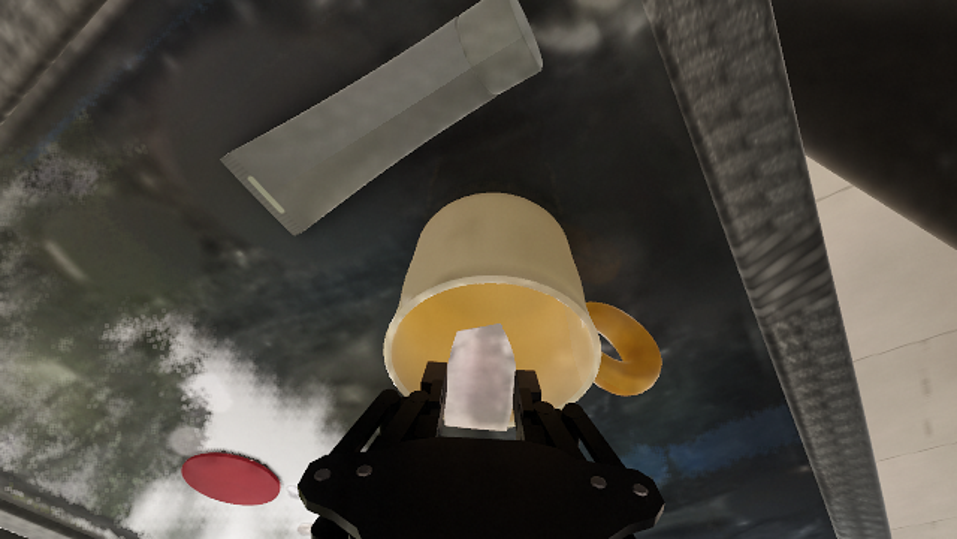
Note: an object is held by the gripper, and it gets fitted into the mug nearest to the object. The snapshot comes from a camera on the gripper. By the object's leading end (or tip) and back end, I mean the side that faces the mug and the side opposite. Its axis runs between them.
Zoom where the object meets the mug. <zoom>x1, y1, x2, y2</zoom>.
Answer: <zoom>280, 99, 720, 539</zoom>
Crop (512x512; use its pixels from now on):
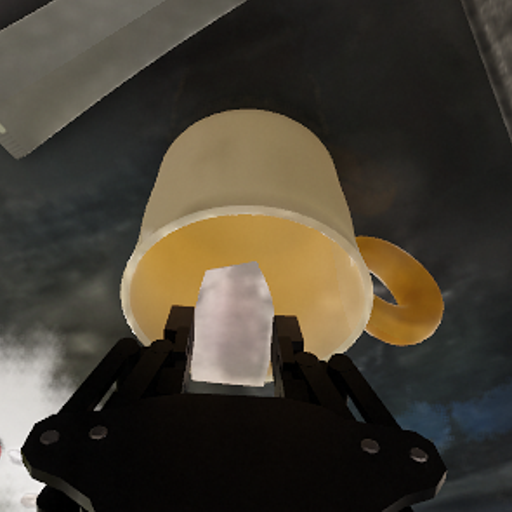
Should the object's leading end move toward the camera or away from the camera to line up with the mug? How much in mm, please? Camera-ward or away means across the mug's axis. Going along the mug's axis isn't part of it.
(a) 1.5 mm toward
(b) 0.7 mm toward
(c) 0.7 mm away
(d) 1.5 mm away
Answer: d
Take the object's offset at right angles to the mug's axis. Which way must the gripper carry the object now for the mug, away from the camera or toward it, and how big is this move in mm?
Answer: Away from the camera, 1.5 mm.
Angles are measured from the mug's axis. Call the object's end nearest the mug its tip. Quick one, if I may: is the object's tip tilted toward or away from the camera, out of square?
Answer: Away
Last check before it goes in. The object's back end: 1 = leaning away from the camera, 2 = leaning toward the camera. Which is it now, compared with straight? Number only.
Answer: 2
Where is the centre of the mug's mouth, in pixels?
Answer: (245, 308)
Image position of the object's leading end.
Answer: (235, 314)
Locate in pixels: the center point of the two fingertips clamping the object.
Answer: (233, 328)
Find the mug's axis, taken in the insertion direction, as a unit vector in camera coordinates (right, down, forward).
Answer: [0.03, -0.58, 0.81]
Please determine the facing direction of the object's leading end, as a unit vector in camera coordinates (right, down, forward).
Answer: [0.03, -0.48, 0.87]
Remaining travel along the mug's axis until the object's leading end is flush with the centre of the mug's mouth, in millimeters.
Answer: 4.0 mm
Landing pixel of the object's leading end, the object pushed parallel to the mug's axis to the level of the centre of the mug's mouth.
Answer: (235, 305)
